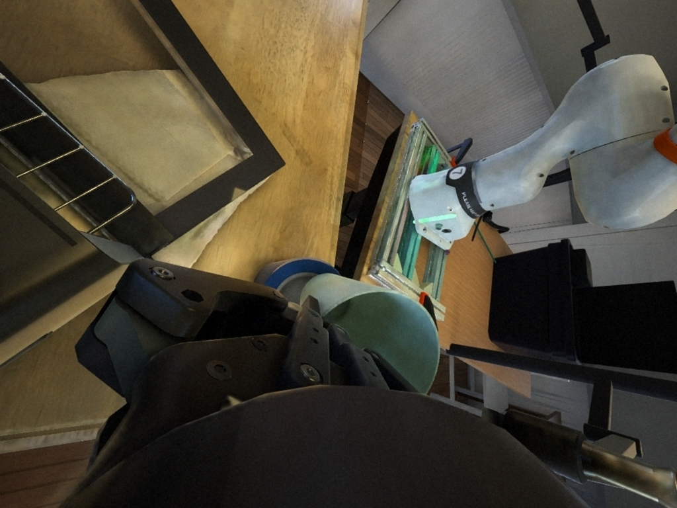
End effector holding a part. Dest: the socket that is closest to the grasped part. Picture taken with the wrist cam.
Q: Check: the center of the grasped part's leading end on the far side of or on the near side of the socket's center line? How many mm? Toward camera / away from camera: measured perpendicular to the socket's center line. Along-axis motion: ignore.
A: 6 mm to the near side
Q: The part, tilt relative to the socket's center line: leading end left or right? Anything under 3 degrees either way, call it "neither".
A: left
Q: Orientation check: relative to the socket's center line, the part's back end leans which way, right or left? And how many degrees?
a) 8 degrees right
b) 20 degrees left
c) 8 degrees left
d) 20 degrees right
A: a
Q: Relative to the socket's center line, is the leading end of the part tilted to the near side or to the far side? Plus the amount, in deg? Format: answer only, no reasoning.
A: 3 degrees to the near side
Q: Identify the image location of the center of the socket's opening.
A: (306, 304)
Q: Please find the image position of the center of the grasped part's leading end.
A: (326, 298)
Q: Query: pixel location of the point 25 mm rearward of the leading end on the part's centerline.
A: (331, 305)
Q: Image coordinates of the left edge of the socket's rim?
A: (276, 308)
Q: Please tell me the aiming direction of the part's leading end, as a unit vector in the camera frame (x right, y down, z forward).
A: [-0.26, -0.12, 0.96]
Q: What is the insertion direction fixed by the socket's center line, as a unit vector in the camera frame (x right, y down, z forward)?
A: [-0.12, -0.09, 0.99]
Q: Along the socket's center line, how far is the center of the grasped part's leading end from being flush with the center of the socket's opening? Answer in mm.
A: Unclear at this size: probably 0 to 21 mm. A closer look would help.
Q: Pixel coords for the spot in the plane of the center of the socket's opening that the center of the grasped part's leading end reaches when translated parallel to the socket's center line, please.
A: (325, 296)
